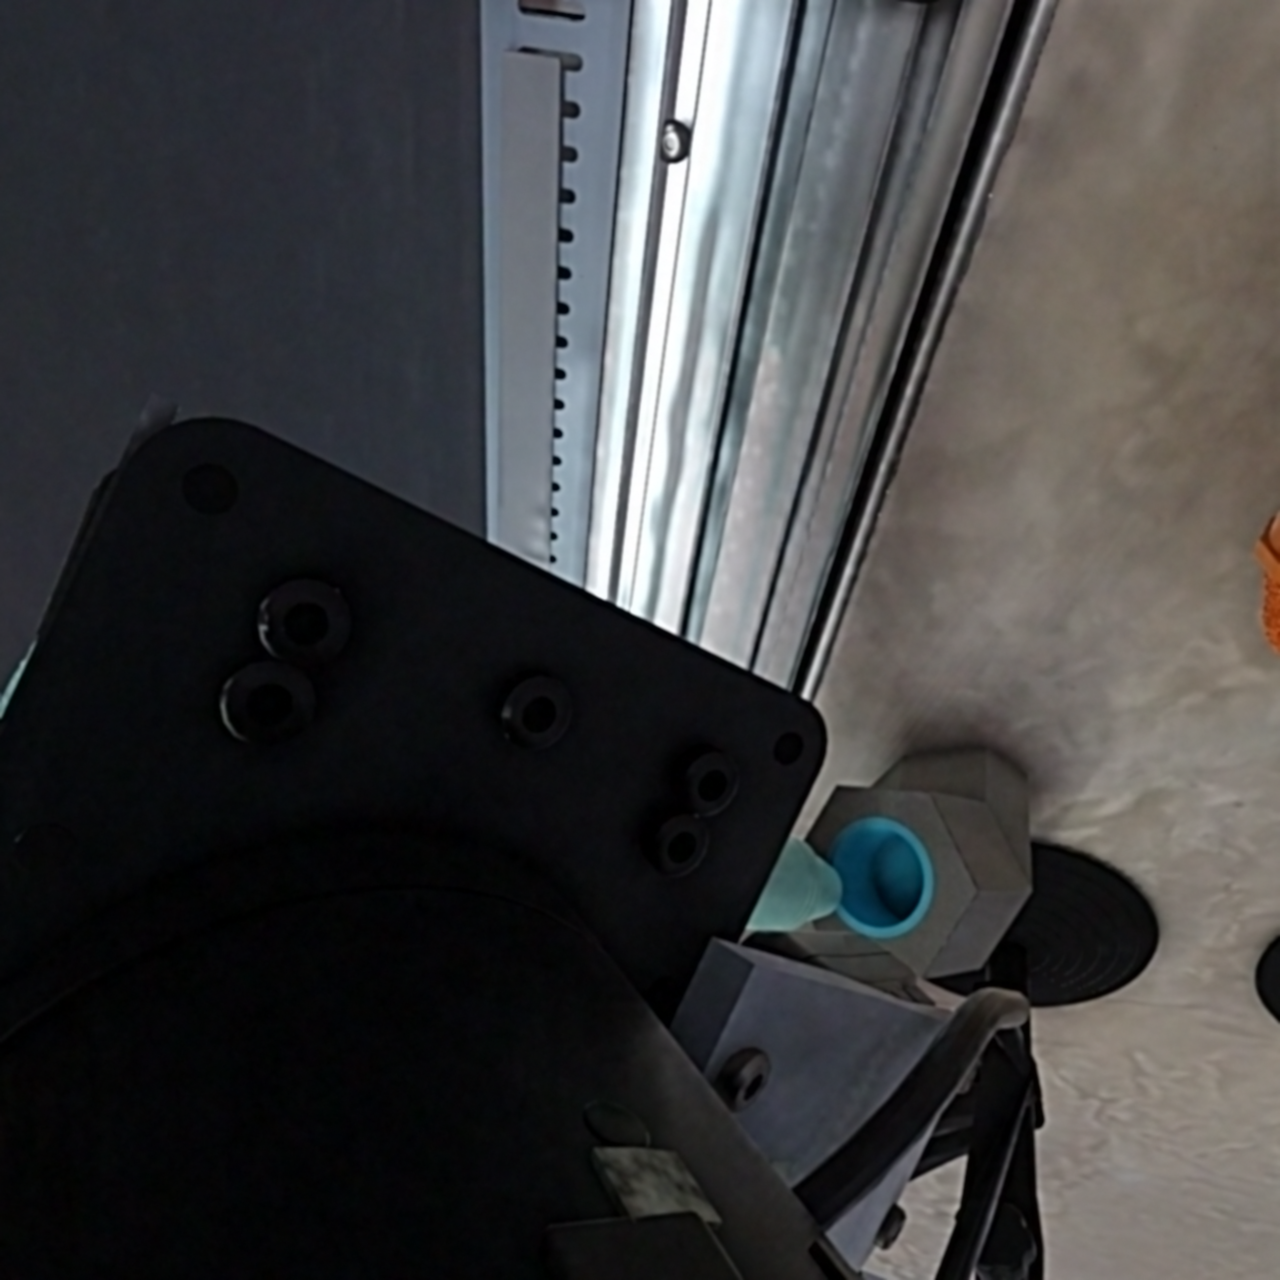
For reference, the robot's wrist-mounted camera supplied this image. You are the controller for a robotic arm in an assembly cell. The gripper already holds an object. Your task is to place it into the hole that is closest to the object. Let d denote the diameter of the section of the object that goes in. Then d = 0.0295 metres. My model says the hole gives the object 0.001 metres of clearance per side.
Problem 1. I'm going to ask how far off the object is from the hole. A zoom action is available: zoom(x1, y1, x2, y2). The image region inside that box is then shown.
zoom(680, 740, 960, 1020)
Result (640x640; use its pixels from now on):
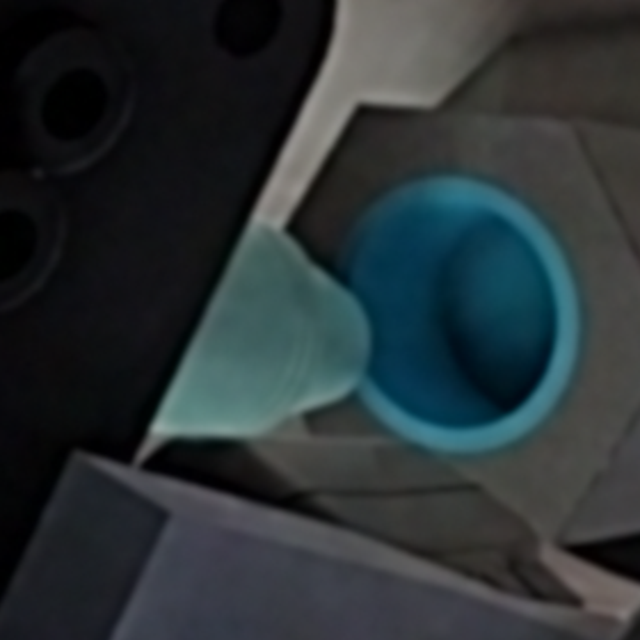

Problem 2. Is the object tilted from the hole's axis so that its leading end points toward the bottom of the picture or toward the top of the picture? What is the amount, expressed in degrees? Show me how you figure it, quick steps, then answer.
Leading end at (320, 341)
20 mm back along its center line: (253, 328)
If it were straight, that would be at (249, 342)
The difference has a component of 13.8 px toward the top of the picture
At about 7.51 px/mm, that's 13.8 / 7.51 = 1.8 mm
Its rear end leans asin(1.8 / 20) = 5° that way, so its leading end points toward the bottom of the picture
Answer: 5 degrees down

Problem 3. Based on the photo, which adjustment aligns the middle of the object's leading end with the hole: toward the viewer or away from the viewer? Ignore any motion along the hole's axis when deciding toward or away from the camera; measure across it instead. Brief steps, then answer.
Leading end at (320, 341), hole at (448, 311)
Gap along the axis ≈ 1.1 mm
Pushed straight in, it lands at (324, 341)
Its miss has a component of 126.5 px away from the viewer
Scale that way ≈ 6.38 px/mm
Offset = 126.5 / 6.38 = 19.8 mm
Answer: toward

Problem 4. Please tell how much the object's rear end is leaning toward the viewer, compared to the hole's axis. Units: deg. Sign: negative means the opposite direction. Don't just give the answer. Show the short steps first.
Leading end at (320, 341)
20 mm back along its center line: (253, 328)
If it were straight, that would be at (249, 342)
The difference has a component of 3.7 px toward the viewer
At about 6.31 px/mm, that's 3.7 / 6.31 = 0.6 mm
Its rear end leans asin(0.6 / 20) = 2° that way, so its leading end points away from the viewer
Answer: 2
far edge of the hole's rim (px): (347, 311)
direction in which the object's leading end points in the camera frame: [0.62, 0.30, 0.73]
